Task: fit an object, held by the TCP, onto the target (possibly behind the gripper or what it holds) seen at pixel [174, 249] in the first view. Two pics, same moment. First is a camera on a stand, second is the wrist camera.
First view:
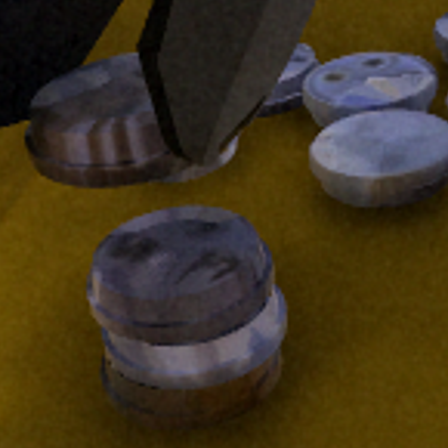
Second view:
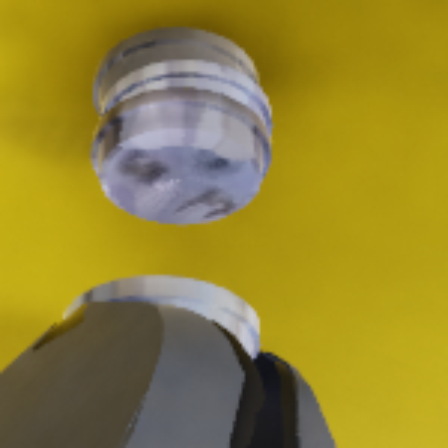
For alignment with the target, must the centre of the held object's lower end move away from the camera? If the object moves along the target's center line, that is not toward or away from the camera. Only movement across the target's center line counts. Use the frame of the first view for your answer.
yes

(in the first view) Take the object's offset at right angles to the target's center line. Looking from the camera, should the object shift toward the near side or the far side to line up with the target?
Far side

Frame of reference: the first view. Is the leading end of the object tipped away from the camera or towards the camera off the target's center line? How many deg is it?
1° towards

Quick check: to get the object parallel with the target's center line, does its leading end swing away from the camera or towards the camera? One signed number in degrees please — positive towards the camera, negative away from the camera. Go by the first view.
-1

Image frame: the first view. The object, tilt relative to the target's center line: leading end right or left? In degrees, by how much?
1° right

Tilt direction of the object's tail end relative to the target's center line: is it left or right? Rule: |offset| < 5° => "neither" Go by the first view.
neither

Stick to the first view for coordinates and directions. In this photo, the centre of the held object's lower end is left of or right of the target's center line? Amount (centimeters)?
0.24 cm left

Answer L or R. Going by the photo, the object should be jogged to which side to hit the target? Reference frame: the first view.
R
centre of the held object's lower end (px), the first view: [133, 137]
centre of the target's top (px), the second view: [180, 180]
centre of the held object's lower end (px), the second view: [160, 323]
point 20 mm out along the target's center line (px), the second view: [179, 305]
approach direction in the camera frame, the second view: [0.02, -0.78, 0.62]
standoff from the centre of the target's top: 2.00 cm
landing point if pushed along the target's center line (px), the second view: [163, 199]
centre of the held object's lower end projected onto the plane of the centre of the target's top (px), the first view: [160, 272]
